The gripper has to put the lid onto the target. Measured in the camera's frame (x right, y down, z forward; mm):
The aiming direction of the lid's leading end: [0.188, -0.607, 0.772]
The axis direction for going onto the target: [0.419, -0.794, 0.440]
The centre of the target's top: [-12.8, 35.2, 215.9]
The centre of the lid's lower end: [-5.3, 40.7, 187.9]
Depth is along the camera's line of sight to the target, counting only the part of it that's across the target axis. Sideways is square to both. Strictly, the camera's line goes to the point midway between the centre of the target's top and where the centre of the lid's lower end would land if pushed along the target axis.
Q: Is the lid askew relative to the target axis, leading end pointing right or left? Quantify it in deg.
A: left, 8°
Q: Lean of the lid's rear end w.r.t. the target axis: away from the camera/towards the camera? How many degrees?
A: towards, 25°
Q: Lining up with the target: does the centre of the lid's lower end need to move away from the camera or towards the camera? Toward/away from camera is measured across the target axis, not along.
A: away
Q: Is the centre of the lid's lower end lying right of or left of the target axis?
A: right
